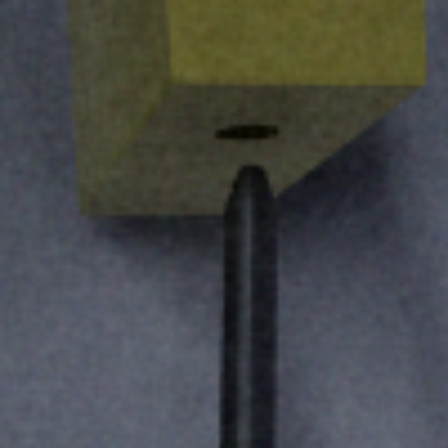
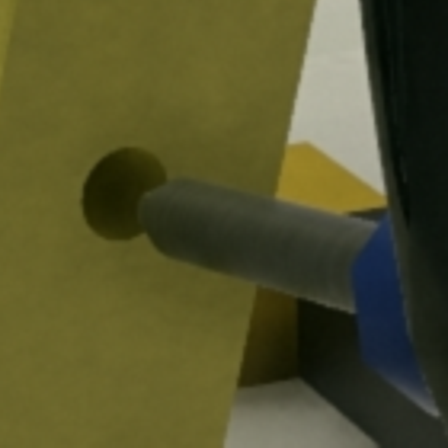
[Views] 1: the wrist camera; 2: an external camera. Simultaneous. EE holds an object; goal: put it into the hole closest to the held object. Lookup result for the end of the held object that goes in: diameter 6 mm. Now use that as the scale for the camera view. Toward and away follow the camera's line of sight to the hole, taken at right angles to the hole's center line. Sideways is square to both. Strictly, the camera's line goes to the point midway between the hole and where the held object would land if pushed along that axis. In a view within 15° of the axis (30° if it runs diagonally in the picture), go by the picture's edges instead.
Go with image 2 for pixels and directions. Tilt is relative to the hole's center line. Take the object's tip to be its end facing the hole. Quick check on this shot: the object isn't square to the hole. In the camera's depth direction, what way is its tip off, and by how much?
Away from the camera, 10°

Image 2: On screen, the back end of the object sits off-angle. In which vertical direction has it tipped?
Up
